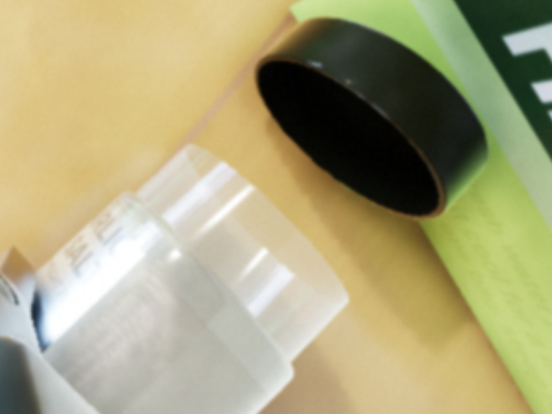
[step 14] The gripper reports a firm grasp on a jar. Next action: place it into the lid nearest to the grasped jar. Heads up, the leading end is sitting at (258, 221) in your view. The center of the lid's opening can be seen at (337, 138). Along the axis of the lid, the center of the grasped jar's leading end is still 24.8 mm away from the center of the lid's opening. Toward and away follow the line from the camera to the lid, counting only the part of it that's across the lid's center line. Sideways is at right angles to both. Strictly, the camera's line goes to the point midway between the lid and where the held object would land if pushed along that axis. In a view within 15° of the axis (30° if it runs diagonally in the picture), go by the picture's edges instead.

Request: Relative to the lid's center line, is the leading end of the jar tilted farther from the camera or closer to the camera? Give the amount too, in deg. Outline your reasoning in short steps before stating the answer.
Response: If it were straight, the jar would be seen about 80° from end-on
It's seen about 80° from end-on
Its tail end leans 80 - 80 = 0°
=> 0 degrees
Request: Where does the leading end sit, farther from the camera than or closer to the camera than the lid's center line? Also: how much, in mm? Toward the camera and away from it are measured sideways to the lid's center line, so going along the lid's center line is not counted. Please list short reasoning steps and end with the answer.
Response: Leading end at (258, 221), lid at (337, 138)
Gap along the axis ≈ 24.8 mm
Pushed straight in, it lands at (347, 133)
Its miss has a component of 9.9 px closer to the camera
Scale that way ≈ 1.9 px/mm
Offset = 9.9 / 1.9 = 5.2 mm
=> closer, 5.2 mm
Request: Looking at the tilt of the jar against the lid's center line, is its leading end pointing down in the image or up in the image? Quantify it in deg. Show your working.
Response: Leading end at (258, 221)
30 mm back along its center line: (144, 333)
If it were straight, that would be at (144, 334)
The difference has a component of 0.9 px up in the image
At about 5.82 px/mm, that's 0.9 / 5.82 = 0.2 mm
Its tail end leans asin(0.2 / 30) = 0° that way
=> 0 degrees
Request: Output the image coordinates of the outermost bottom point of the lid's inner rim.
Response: (428, 215)
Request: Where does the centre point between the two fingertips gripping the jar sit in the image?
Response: (69, 383)
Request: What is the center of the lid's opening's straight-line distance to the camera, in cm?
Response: 11.8 cm
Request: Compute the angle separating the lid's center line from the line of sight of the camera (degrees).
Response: 69 degrees
